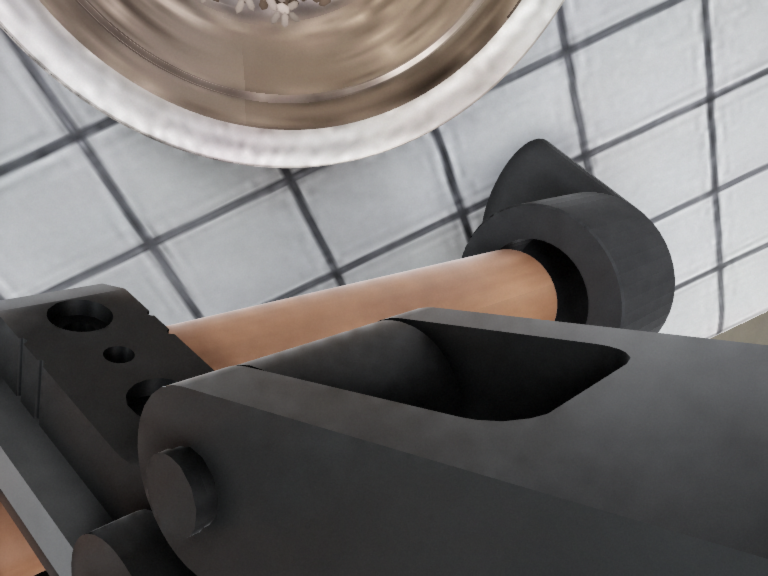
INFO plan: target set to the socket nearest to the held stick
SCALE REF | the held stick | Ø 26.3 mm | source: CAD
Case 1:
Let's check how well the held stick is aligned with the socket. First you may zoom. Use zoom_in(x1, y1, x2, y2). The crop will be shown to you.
zoom_in(400, 200, 630, 430)
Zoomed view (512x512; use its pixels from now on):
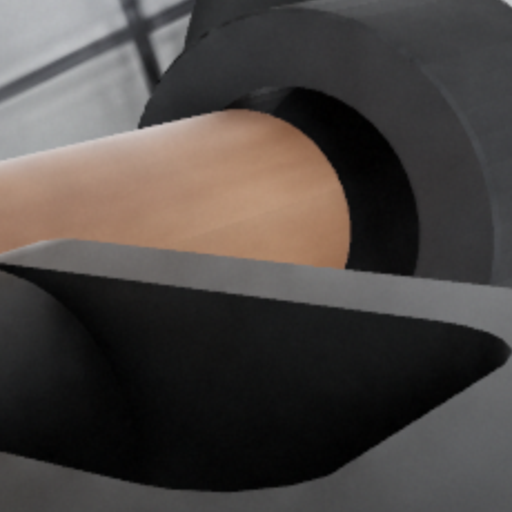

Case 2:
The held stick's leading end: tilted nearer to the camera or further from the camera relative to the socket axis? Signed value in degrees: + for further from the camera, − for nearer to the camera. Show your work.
If it were straight, the held stick would be seen about 36° from end-on
It's seen about 32° from end-on
Its back end leans 36 - 32 = 4° nearer to the camera, so its leading end points further from the camera
Final answer: 4

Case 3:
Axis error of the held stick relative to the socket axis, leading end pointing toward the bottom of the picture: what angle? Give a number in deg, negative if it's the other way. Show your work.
Leading end at [253, 219]
10 mm back along its center line: [207, 234]
If it were straight, that would be at [203, 237]
The difference has a component of 1.2 px toward the top of the picture
At about 8.94 px/mm, that's 1.2 / 8.94 = 0.1 mm
Its back end leans asin(0.1 / 10) = 1° that way, so its leading end points toward the bottom of the picture
Final answer: 1

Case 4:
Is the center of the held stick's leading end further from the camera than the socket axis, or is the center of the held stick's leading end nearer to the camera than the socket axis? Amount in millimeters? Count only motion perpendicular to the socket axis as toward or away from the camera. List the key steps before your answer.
Leading end at [253, 219], socket at [294, 219]
Gap along the axis ≈ 1.3 mm
Pushed straight in, it lands at [259, 216]
Its miss has a component of 31.7 px further from the camera
Scale that way ≈ 7.18 px/mm
Offset = 31.7 / 7.18 = 4.4 mm
Final answer: further, 4.4 mm
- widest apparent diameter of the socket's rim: 270 px
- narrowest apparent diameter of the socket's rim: 226 px
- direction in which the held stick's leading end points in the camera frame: [0.65, -0.16, 0.74]
